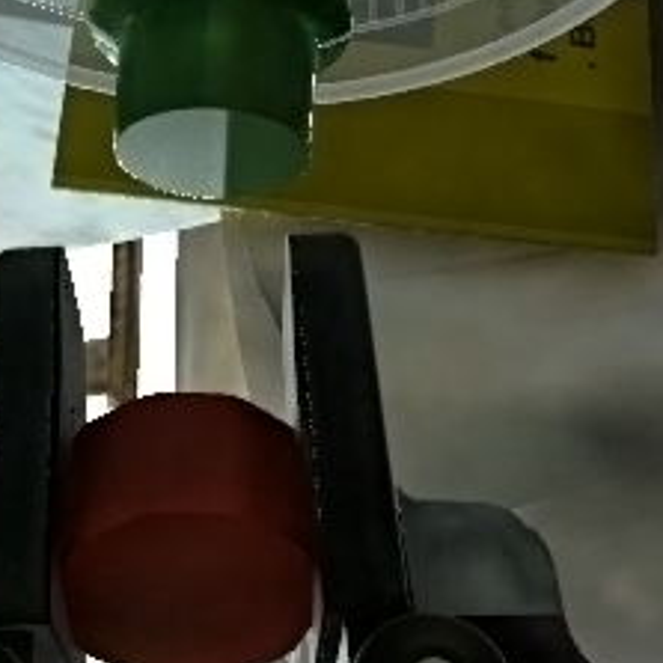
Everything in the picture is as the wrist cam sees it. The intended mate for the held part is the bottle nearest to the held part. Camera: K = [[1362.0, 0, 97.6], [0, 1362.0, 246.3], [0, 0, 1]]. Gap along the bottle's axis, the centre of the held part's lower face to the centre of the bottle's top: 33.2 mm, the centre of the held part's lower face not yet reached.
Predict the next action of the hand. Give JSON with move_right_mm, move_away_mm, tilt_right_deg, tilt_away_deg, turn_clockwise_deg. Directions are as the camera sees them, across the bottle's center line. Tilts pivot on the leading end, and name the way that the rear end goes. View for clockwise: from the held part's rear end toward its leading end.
{"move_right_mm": 0.6, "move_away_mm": -1.9, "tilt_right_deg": -4, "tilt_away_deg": 30, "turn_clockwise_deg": 0}
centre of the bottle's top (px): (211, 156)
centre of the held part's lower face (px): (185, 479)
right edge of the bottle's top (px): (312, 162)
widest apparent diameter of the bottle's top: 198 px
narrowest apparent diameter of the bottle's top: 91 px
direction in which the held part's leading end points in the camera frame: [0.03, -0.60, 0.80]
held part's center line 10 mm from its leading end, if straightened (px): (178, 587)
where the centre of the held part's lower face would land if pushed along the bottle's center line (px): (205, 164)
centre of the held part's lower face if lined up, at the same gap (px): (191, 475)
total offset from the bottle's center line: 0.20 cm
